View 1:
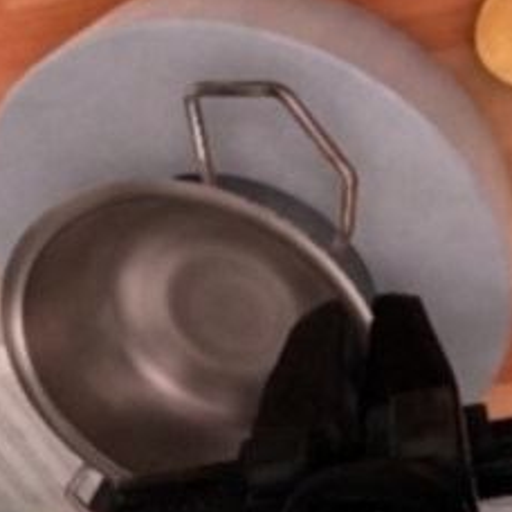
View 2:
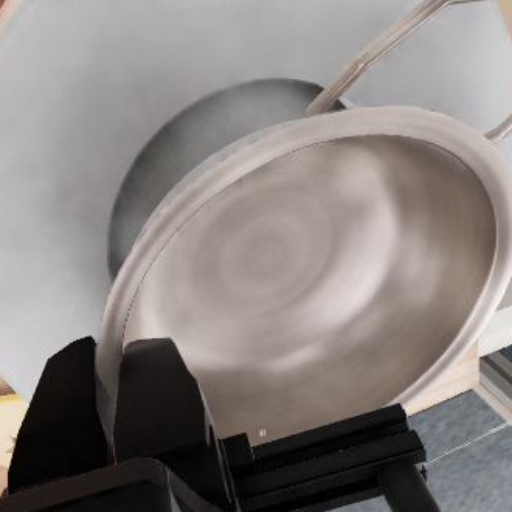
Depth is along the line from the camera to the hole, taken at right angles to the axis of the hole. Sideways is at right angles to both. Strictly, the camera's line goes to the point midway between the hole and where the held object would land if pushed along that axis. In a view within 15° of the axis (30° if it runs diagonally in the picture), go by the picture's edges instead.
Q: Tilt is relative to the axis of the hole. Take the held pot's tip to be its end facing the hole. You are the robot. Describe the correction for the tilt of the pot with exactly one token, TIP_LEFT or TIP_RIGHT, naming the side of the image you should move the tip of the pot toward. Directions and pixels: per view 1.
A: TIP_LEFT

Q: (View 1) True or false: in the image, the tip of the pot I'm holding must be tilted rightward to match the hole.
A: False

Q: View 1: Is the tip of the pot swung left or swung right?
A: It's swung right.

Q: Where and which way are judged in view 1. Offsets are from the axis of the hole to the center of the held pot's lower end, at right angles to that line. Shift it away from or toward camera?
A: Away

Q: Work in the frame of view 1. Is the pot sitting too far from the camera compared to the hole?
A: No

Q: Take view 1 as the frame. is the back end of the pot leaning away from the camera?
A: no

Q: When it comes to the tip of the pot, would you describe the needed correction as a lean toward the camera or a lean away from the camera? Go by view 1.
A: Toward
